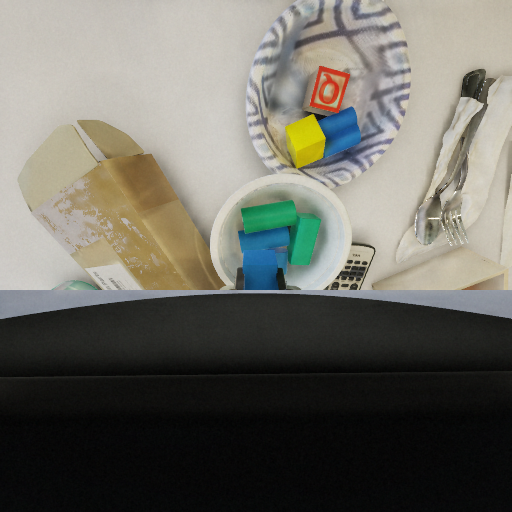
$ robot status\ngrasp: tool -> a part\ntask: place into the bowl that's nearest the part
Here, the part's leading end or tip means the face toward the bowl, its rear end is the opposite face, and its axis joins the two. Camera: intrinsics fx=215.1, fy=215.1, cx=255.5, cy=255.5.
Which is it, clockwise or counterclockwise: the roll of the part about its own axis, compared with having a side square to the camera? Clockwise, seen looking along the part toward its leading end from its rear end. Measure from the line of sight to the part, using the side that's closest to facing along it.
Clockwise
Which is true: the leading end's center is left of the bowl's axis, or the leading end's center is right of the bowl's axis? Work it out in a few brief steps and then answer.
Leading end at (258, 275), bowl at (280, 249)
Gap along the axis ≈ 26.2 mm
Pushed straight in, it lands at (257, 263)
Its miss has a component of 25.5 px left
Scale that way ≈ 0.9 px/mm
Offset = 25.5 / 0.9 = 28.3 mm
Answer: Left
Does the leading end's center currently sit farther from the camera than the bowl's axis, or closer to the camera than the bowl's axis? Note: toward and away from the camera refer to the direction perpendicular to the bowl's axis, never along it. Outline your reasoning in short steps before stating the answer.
Leading end at (258, 275), bowl at (280, 249)
Gap along the axis ≈ 26.2 mm
Pushed straight in, it lands at (257, 263)
Its miss has a component of 9.8 px farther from the camera
Scale that way ≈ 0.79 px/mm
Offset = 9.8 / 0.79 = 12.4 mm
Answer: Farther
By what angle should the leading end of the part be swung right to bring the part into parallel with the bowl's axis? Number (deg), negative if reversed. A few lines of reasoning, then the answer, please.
Leading end at (258, 275)
20 mm back along its center line: (259, 287)
If it were straight, that would be at (259, 287)
The difference has a component of 0.4 px left
At about 1.06 px/mm, that's 0.4 / 1.06 = 0.4 mm
Its rear end leans asin(0.4 / 20) = 1° that way, so its leading end points right
Answer: -1
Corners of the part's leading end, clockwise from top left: (243, 249), (274, 249), (272, 299), (244, 299)
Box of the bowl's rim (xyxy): [218, 183, 343, 299]
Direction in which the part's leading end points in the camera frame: [-0.02, -0.46, 0.89]
